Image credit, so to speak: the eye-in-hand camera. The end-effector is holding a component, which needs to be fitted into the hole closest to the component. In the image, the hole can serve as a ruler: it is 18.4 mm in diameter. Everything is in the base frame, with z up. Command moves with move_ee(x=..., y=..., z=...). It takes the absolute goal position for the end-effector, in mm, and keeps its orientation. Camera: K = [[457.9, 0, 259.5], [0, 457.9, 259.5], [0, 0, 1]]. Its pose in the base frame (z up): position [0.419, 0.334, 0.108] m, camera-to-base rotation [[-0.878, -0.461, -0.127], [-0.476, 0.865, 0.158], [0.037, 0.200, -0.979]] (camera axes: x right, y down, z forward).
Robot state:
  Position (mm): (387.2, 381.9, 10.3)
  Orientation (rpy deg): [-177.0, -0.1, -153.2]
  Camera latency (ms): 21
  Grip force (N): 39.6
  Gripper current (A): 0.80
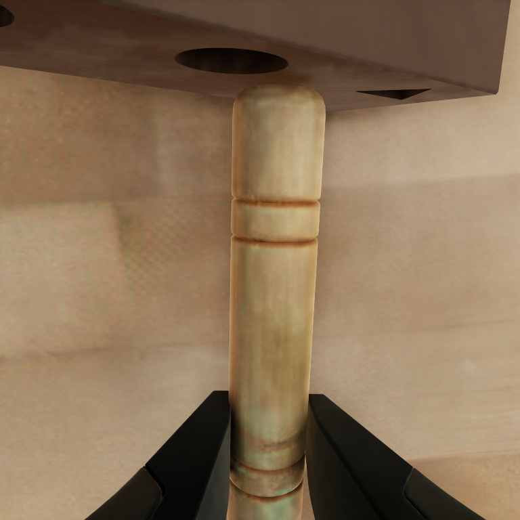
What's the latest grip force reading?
39.6 N
